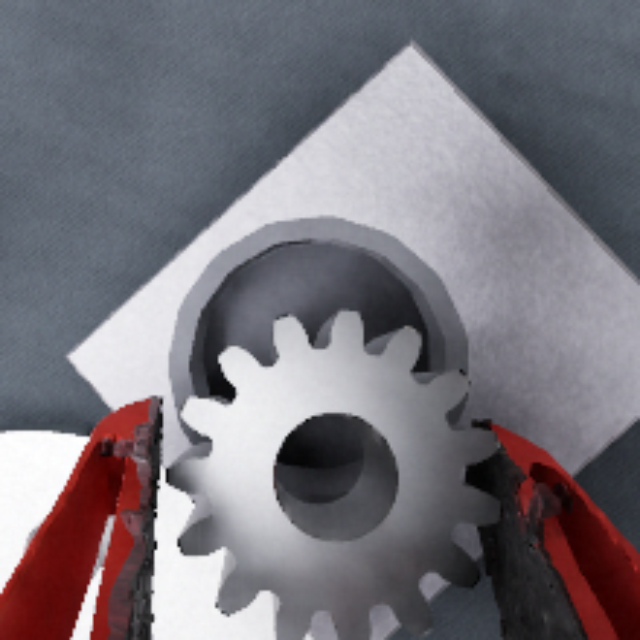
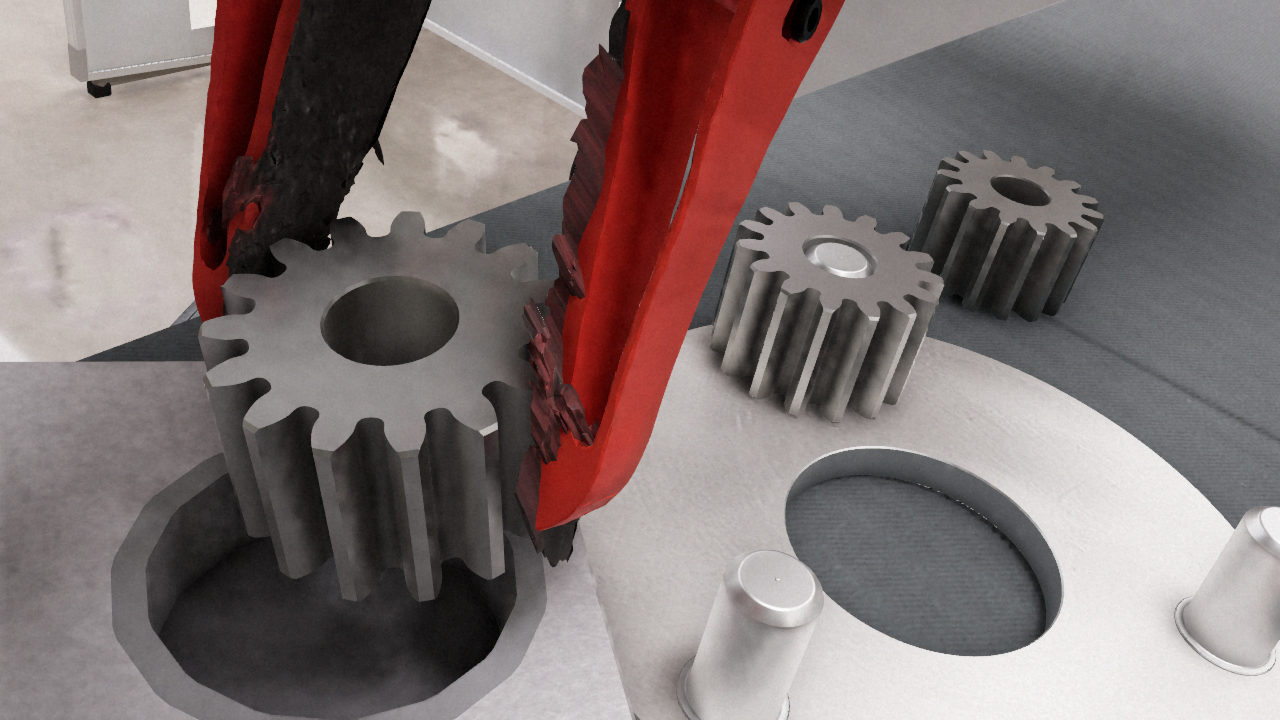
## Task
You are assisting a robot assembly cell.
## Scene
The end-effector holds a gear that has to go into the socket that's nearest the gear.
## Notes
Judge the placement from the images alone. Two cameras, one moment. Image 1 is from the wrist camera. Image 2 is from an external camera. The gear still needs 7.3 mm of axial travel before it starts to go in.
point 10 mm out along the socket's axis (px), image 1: [318, 374]
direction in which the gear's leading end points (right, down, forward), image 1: [-0.01, 0.18, 0.98]
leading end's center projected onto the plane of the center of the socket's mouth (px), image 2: [405, 509]
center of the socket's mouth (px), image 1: [317, 366]
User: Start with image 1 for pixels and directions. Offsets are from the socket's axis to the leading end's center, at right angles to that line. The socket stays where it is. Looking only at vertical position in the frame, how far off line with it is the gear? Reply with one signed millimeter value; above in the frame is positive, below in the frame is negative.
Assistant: -13.4 mm
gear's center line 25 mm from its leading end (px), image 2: [390, 323]
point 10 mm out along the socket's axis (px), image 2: [341, 510]
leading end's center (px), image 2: [409, 468]
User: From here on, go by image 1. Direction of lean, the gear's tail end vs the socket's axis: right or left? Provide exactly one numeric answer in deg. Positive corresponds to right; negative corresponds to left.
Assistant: +4
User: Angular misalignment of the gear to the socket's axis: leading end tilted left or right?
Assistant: left
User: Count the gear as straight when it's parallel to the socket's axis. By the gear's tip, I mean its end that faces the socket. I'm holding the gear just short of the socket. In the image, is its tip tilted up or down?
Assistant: Down
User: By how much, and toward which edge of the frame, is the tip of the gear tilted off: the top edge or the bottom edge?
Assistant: 10° toward the bottom edge
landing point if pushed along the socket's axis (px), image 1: [316, 444]
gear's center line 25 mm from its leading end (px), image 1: [335, 475]
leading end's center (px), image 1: [317, 455]
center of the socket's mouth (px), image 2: [338, 568]
